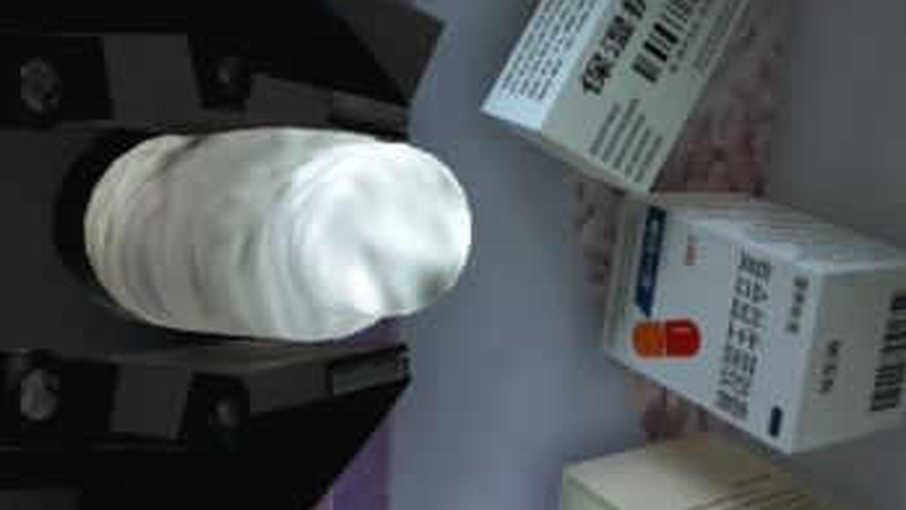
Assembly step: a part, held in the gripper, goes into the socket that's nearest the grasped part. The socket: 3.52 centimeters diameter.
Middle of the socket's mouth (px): x=188, y=219
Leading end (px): x=187, y=231
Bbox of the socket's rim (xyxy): [53, 108, 306, 324]
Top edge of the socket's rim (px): x=163, y=109
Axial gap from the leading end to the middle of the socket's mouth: 6 mm
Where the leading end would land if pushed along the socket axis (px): x=177, y=221
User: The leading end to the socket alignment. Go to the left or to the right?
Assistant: Right
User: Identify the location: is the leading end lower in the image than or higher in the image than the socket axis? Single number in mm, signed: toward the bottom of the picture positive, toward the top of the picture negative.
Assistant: 0
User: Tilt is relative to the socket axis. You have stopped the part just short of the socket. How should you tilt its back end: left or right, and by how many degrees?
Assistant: Left, 14°
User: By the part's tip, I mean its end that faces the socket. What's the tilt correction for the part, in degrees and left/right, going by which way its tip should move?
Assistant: 14° right
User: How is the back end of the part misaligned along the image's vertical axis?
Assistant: Tilted up
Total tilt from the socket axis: 18°
